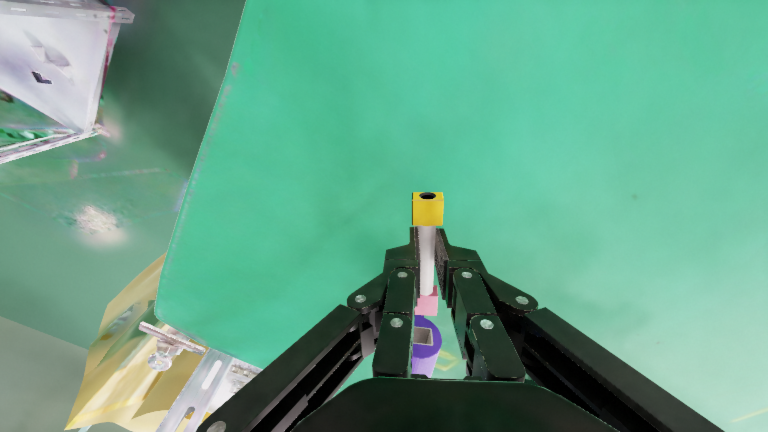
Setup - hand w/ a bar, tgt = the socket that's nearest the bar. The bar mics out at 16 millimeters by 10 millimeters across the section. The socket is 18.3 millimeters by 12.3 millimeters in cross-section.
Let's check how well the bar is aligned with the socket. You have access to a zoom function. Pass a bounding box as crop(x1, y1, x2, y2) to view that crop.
crop(360, 260, 510, 410)
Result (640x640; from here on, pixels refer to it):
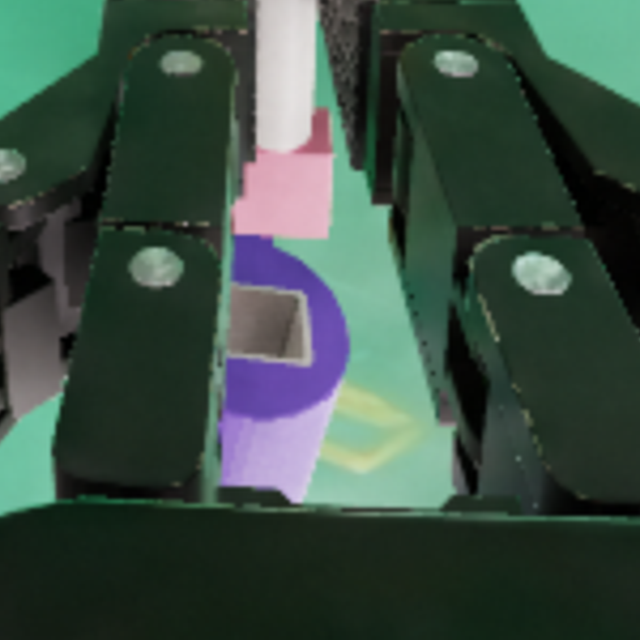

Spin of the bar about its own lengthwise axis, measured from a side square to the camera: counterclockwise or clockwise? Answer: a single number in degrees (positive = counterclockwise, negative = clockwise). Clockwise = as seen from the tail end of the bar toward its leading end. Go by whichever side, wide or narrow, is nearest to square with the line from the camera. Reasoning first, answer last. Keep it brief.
Across its leading end, its midline runs from (222, 210) to (326, 215)
Square to the camera, that would run from (222, 208) to (326, 216)
So it's rolled about 2° counterclockwise
Answer: +2

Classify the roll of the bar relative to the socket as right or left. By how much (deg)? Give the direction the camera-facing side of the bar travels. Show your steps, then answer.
Across its leading end, its midline runs from (222, 210) to (326, 215)
Matched to the socket, that would run from (222, 212) to (326, 213)
So it's rolled about 3° left
Answer: 3° left

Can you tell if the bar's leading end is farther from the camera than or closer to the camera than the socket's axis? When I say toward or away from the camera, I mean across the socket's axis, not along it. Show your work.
Leading end at (274, 212), socket at (246, 320)
Gap along the axis ≈ 23.3 mm
Pushed straight in, it lands at (249, 309)
Its miss has a component of 11.7 px farther from the camera
Scale that way ≈ 5.1 px/mm
Offset = 11.7 / 5.1 = 2.3 mm
Answer: Farther

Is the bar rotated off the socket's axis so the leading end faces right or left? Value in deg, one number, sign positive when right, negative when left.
+9

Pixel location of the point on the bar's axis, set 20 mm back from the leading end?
(277, 116)

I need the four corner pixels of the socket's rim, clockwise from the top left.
(191, 282), (299, 295), (305, 361), (191, 347)

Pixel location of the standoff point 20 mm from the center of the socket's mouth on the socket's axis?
(267, 238)

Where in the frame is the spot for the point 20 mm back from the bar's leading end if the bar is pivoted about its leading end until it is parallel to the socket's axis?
(298, 119)
